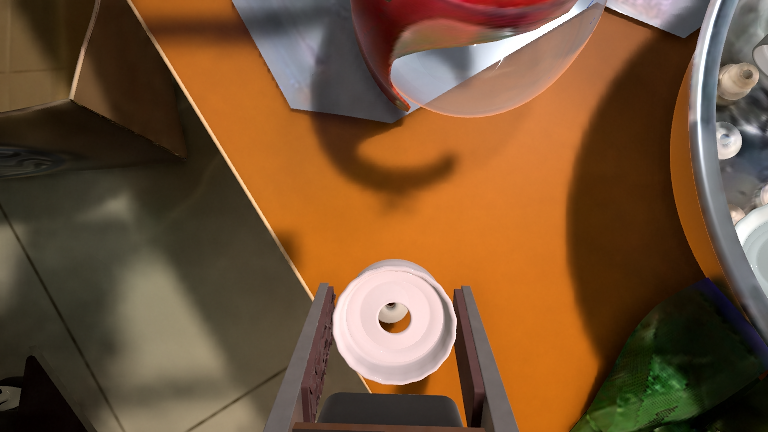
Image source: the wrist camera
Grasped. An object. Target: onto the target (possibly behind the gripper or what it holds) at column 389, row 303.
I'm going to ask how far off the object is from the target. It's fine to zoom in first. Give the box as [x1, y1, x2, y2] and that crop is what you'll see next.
[310, 220, 470, 380]
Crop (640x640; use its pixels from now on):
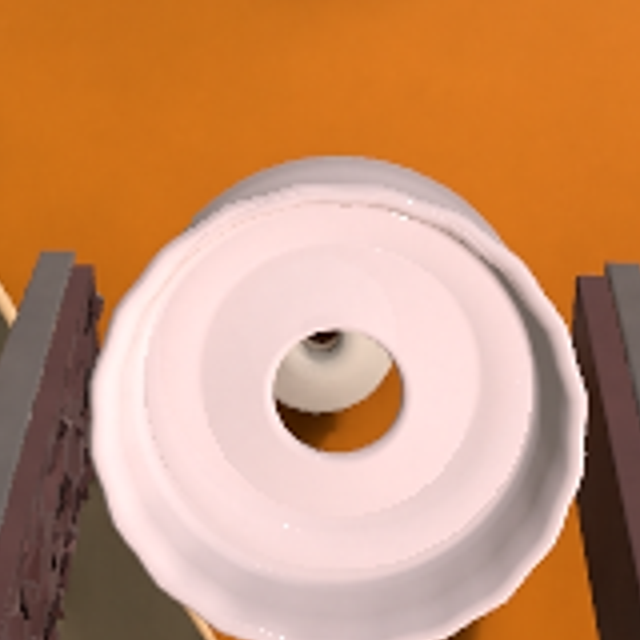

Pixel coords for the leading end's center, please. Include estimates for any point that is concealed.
(339,344)

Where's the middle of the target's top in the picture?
(319,334)

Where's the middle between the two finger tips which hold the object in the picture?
(337,346)

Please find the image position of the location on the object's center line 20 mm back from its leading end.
(336,415)

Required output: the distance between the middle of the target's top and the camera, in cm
20.1 cm

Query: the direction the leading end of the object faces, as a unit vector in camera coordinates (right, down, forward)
[0.04, -0.14, 0.99]

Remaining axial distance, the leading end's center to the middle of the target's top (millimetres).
Can't tell exactly when looking along the axis: probably 1 to 22 mm. A side view would settle it.

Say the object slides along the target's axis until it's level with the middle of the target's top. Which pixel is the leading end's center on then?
(339,338)

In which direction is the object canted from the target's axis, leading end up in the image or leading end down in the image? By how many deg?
up, 13°

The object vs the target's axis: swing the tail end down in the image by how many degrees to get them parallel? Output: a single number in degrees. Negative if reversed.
-13

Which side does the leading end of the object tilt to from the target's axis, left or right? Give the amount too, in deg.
0°

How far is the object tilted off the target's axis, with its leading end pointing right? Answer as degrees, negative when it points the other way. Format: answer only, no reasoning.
0

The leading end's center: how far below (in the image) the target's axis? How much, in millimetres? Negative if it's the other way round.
0.4

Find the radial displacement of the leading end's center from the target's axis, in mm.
2.3 mm
